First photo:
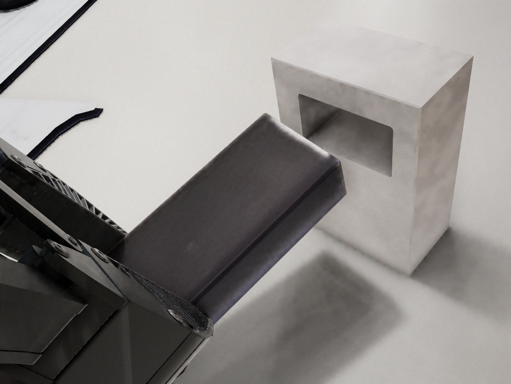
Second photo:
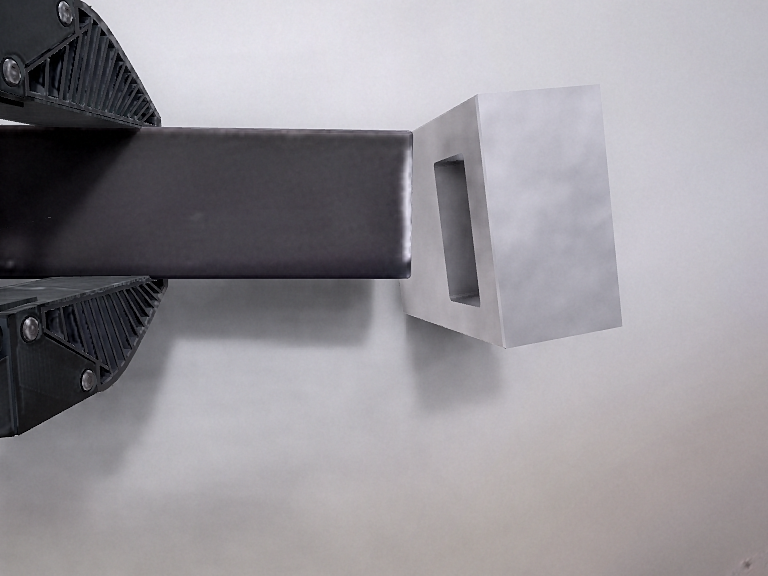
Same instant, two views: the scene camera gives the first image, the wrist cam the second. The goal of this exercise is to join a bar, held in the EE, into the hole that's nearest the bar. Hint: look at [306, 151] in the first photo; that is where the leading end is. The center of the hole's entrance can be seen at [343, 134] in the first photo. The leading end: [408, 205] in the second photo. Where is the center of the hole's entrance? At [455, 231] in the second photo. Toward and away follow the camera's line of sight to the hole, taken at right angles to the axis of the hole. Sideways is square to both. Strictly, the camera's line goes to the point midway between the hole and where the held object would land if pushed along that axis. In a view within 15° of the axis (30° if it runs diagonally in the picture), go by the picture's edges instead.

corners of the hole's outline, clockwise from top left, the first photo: [297, 92], [393, 127], [391, 178], [303, 140]
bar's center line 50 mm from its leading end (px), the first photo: [213, 238]
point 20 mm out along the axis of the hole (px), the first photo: [312, 163]
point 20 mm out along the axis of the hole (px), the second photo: [391, 240]
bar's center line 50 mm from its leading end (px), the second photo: [236, 203]
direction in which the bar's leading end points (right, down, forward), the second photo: [1.00, 0.00, 0.06]
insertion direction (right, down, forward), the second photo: [0.96, -0.15, 0.25]
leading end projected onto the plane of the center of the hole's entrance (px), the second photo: [447, 200]
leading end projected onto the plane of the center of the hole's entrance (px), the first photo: [324, 135]
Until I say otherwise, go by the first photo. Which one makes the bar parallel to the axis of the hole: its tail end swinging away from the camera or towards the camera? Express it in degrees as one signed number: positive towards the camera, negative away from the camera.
14
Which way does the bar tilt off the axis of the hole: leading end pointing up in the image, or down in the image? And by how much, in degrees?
up, 1 degree
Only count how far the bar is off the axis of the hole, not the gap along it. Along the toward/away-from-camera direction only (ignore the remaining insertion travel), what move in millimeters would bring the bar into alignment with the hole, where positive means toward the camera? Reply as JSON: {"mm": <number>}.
{"mm": 9.2}
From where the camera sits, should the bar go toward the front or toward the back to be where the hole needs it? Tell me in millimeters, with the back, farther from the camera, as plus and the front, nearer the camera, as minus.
-9.2 mm
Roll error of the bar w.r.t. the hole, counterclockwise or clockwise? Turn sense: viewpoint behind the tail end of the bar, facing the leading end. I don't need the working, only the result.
clockwise
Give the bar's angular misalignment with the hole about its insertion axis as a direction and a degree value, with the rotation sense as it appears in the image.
clockwise 4 deg
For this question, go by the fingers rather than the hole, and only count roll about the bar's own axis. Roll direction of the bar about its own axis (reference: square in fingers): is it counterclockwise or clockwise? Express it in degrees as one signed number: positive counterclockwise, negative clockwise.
-1
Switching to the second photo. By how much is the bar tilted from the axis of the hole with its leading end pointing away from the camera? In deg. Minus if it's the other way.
-11
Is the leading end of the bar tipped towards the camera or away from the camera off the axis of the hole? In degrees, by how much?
towards, 11 degrees
